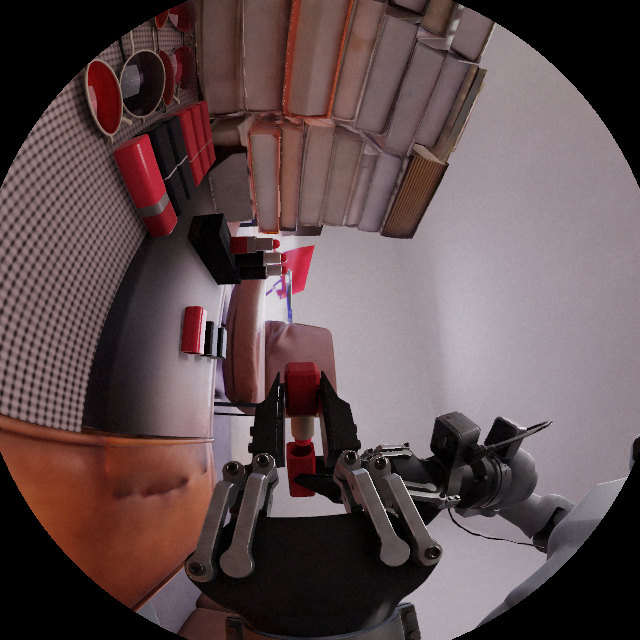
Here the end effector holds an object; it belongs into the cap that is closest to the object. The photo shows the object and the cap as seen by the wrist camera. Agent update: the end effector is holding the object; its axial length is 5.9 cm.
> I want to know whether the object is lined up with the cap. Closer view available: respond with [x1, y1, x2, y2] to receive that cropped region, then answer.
[250, 390, 350, 490]
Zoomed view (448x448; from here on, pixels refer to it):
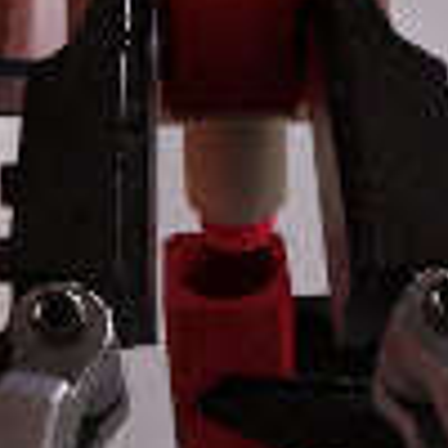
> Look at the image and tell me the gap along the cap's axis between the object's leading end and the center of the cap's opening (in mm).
8.9 mm
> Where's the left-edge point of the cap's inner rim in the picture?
(174, 268)
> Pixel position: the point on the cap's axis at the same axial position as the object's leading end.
(223, 226)
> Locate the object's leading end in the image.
(237, 242)
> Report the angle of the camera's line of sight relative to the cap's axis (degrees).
51°
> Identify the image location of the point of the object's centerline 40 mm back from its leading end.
(232, 20)
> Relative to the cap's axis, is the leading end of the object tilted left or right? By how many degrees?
0°
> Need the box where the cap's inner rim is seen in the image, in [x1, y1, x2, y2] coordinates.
[175, 238, 276, 299]
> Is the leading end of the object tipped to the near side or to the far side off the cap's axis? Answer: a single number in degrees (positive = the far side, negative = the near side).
0
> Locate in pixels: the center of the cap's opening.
(225, 267)
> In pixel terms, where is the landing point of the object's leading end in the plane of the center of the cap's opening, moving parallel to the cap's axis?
(239, 283)
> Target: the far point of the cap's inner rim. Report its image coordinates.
(224, 237)
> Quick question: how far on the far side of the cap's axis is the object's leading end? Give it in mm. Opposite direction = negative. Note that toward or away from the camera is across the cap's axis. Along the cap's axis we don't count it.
-4.3
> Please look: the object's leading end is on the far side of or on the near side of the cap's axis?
Near side
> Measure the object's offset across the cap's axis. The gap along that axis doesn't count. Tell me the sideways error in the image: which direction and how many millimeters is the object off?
Right, 2.1 mm
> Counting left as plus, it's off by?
-2.1 mm
